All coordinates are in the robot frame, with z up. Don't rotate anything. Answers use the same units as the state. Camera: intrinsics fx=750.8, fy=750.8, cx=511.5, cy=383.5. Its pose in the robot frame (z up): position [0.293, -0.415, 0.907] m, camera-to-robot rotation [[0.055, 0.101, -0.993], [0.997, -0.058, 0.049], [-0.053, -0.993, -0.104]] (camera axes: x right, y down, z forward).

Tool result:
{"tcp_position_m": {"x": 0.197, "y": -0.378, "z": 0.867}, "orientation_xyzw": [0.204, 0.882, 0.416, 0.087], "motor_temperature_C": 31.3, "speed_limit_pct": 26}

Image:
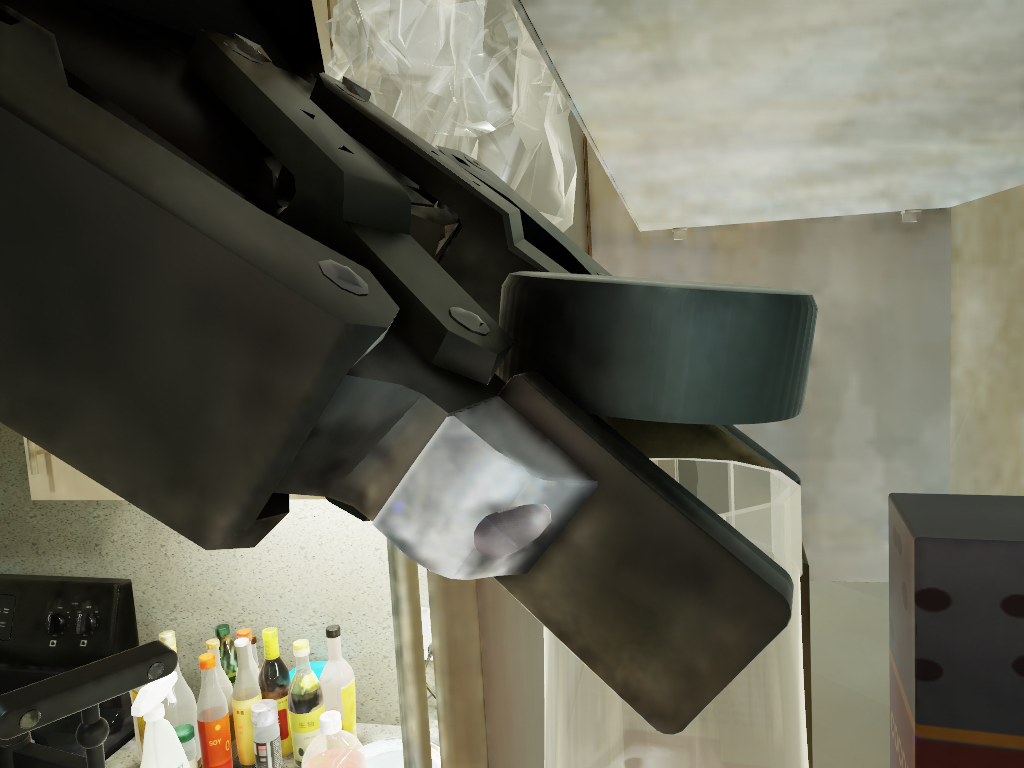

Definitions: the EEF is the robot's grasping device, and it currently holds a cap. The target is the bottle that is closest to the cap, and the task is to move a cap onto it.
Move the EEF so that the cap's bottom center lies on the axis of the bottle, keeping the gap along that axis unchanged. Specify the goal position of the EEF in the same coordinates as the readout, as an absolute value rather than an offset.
{"x": 0.197, "y": -0.376, "z": 0.867}
